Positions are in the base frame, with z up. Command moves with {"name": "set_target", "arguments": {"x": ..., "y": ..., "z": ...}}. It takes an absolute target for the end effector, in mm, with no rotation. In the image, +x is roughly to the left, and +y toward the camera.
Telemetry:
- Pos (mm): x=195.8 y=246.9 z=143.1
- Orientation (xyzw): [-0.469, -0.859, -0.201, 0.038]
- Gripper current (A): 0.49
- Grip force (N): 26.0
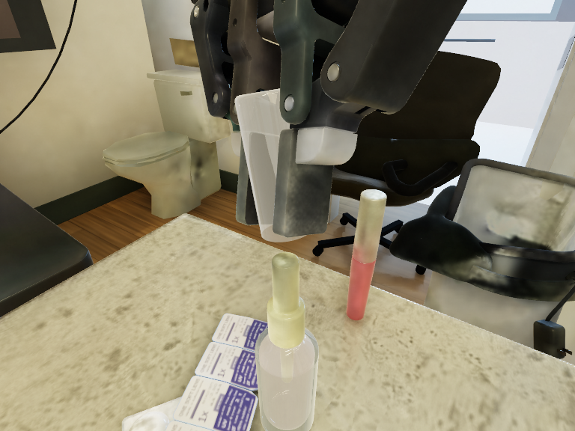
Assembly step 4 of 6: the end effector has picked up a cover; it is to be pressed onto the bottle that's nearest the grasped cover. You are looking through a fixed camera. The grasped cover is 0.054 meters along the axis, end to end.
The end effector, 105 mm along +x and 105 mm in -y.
{"name": "set_target", "arguments": {"x": 300.8, "y": 141.9, "z": 143.1}}
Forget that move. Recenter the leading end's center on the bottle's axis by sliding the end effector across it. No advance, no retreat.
{"name": "set_target", "arguments": {"x": 196.6, "y": 248.9, "z": 143.1}}
